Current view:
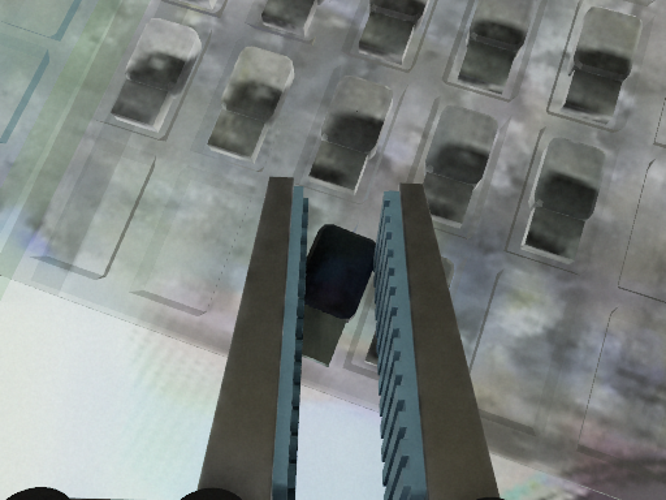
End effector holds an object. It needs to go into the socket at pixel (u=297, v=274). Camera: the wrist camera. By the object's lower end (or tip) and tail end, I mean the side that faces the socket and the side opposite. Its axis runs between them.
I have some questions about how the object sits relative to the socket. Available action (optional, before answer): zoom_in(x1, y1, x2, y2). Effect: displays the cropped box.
zoom_in(140, 120, 520, 500)
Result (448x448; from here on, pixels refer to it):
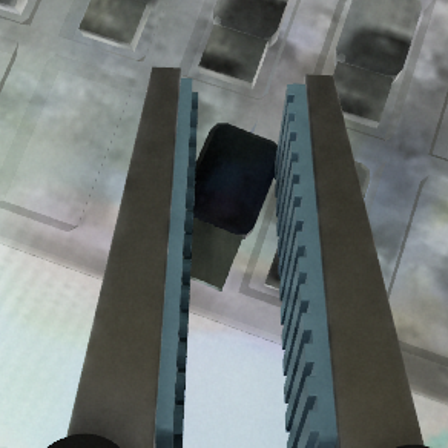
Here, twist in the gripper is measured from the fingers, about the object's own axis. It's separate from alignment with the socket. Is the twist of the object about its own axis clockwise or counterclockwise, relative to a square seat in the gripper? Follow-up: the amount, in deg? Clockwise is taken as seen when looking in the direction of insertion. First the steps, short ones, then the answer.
Across its lower end, its midline runs from x=185, y=195 to x=255, y=223
Square in the fingers, that would run from x=182, y=207 to x=258, y=210
So it's rolled about 20° clockwise
Answer: Clockwise, 20 degrees
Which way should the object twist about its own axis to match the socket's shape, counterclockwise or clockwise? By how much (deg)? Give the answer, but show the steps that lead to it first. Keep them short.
Across its lower end, its midline runs from x=185, y=195 to x=255, y=223
Matched to the socket, that would run from x=185, y=196 to x=256, y=221
So it's rolled about 2° clockwise
Answer: Counterclockwise, 2 degrees
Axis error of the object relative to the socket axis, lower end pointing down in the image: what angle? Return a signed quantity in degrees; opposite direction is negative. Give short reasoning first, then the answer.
Lower end at x=220, y=209
10 mm back along its center line: x=222, y=197
If it were straight, that would be at x=217, y=199
The difference has a component of 2.4 px up in the image
At about 5.55 px/mm, that's 2.4 / 5.55 = 0.4 mm
Its tail end leans asin(0.4 / 10) = 2° that way, so its lower end points down in the image
Answer: 2
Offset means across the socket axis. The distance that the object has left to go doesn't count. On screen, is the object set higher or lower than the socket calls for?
lower
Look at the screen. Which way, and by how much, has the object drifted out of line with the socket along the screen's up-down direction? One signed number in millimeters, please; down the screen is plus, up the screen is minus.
+7.0 mm
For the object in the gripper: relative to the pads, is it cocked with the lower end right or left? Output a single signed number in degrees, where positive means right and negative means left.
1
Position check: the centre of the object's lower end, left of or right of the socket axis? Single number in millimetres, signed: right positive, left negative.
7.6
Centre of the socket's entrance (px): x=185, y=181
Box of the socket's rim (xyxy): [109, 90, 258, 279]
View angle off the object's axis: 12 degrees
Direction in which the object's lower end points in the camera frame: [-0.03, 0.29, 0.96]
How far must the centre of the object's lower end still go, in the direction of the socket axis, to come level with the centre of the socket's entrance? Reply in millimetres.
Can't tell exactly from nearly end-on: probably 1 to 18 mm. A look from the side would help.
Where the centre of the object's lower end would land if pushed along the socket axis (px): x=222, y=215
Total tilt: 5 degrees
